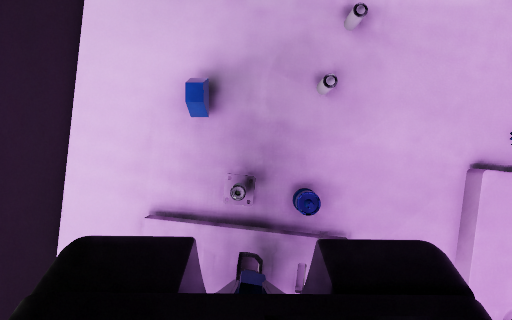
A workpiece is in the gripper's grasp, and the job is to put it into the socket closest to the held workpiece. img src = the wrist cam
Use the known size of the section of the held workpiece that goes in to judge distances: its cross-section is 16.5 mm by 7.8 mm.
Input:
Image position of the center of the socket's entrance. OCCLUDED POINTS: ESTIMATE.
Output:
(249, 273)
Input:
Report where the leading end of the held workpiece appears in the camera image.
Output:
(249, 285)
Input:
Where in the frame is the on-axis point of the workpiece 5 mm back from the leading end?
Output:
(249, 289)
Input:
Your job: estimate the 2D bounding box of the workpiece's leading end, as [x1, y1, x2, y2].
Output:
[239, 268, 258, 301]
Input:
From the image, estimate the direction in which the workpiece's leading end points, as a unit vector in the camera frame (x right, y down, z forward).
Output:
[-0.02, 0.02, 1.00]
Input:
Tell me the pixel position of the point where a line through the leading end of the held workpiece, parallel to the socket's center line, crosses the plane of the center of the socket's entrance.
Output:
(249, 276)
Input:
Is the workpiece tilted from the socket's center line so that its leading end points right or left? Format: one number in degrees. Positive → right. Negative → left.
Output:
-0.7
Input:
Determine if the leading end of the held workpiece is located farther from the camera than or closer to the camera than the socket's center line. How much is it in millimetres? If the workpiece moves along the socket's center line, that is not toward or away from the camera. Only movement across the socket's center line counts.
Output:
2.0 mm farther
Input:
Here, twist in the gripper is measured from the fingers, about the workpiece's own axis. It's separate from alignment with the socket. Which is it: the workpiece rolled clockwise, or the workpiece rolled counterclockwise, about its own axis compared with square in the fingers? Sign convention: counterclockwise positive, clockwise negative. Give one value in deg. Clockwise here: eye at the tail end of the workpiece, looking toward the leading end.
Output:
-9.5
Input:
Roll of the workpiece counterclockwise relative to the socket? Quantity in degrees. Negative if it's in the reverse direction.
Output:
-3.7
